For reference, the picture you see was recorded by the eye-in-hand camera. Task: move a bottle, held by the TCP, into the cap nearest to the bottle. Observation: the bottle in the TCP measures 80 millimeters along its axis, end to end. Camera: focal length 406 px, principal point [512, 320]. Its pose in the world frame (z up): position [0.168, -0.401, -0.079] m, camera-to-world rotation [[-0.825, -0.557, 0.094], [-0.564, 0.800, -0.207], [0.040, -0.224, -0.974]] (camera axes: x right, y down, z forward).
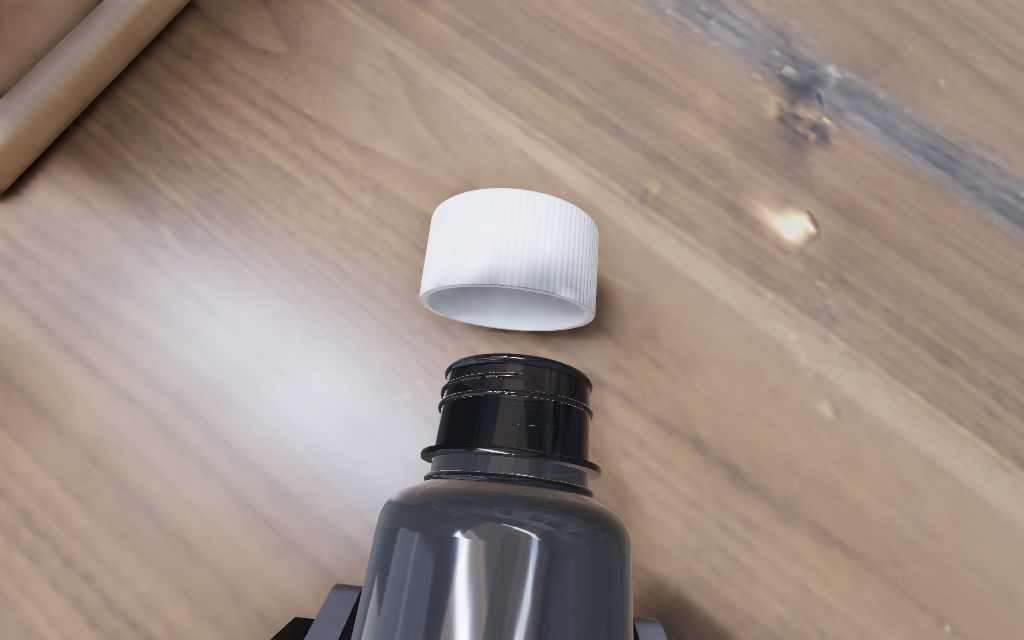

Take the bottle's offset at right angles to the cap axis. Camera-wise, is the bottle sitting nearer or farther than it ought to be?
farther
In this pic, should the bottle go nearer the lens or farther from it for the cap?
Nearer
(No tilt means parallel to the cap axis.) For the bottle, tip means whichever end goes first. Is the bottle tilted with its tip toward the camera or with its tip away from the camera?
It's tilted 14° with its tip away from the camera.
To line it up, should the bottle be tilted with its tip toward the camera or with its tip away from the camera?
Tilt it 14° with its tip toward the camera.
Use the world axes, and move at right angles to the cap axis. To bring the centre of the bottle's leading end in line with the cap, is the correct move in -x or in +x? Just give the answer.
+x
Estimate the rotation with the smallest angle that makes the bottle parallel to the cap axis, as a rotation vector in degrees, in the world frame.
[-12, -7, 1]
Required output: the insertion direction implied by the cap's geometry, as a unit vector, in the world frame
[0.48, -0.88, 0.00]
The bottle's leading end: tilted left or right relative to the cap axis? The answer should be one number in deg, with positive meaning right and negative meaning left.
0
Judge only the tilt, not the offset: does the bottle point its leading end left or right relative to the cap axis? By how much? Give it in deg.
0°
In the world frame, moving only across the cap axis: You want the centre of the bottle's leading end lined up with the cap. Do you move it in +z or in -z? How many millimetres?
+z, 8.0 mm
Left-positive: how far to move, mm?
3.9 mm
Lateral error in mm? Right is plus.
3.9 mm
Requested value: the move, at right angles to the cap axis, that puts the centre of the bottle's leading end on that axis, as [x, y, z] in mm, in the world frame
[3.6, 2.0, 8.0]
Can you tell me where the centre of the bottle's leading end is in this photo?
[518, 379]
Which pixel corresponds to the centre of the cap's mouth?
[506, 311]
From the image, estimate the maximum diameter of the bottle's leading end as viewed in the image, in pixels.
147 px
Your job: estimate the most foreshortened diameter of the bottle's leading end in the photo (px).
49 px
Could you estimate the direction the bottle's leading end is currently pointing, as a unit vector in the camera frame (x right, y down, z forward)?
[0.10, -0.88, 0.46]
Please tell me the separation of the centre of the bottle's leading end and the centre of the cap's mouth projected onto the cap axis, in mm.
13.3 mm
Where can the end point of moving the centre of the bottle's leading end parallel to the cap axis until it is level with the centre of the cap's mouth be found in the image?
[523, 322]
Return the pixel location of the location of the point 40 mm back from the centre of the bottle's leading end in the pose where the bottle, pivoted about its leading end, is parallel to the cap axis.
[500, 579]
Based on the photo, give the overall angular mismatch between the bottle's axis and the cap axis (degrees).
14°
